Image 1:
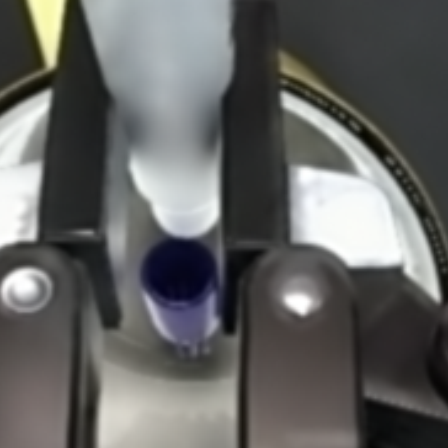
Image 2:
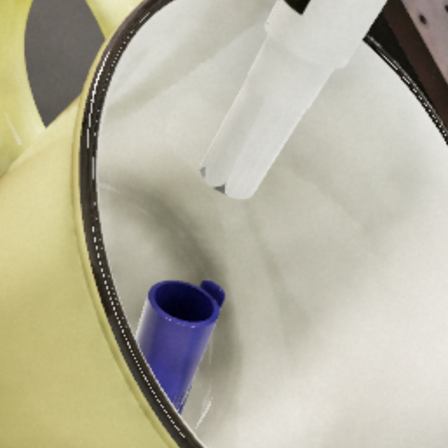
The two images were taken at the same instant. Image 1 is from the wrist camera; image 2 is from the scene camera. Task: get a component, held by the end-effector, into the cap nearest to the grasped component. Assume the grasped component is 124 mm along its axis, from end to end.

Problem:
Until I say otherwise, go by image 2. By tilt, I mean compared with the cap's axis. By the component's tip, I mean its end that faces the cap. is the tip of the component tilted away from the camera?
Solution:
yes
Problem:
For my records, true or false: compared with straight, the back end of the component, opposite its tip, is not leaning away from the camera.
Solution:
True
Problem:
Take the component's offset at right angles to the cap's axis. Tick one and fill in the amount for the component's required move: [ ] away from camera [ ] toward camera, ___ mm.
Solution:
Toward camera, 3.9 mm
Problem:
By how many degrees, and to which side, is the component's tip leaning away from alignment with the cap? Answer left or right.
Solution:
10 degrees, left
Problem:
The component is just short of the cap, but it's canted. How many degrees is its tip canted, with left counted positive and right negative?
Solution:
+10°
